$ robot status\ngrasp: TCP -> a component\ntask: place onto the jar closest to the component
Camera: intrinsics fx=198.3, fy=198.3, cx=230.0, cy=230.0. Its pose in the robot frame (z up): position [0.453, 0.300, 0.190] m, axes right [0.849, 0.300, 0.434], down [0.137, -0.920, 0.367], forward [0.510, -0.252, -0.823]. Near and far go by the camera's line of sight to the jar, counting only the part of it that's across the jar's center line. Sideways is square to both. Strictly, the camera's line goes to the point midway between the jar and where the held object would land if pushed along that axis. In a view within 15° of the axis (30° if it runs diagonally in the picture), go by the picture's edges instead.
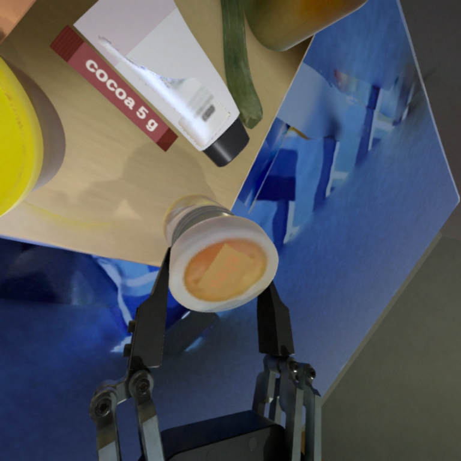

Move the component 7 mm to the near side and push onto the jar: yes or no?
No. That move goes the wrong way. Tilt the component's tail end 14° right and 3° to the near side, pivoting on its leading end. Shift the component 7 mm to the far side. Then slide it straight on.
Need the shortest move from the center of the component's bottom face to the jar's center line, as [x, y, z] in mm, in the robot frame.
[6.6, -3.1, 0.0]
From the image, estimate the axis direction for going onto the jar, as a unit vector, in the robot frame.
[0.00, 0.00, -1.00]
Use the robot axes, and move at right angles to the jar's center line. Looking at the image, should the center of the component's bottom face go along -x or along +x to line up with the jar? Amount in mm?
+x, 7 mm
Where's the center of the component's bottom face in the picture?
(221, 260)
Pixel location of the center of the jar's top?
(213, 246)
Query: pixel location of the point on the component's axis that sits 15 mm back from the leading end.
(227, 276)
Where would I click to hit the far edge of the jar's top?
(231, 268)
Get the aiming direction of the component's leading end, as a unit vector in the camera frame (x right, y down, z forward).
[-0.27, -0.54, 0.80]
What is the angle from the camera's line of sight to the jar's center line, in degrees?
34°
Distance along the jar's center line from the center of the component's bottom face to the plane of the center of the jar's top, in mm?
29 mm
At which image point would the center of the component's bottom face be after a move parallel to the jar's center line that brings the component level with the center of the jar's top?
(206, 242)
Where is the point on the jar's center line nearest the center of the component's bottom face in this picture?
(228, 264)
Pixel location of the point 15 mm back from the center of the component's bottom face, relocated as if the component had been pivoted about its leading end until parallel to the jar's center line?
(231, 272)
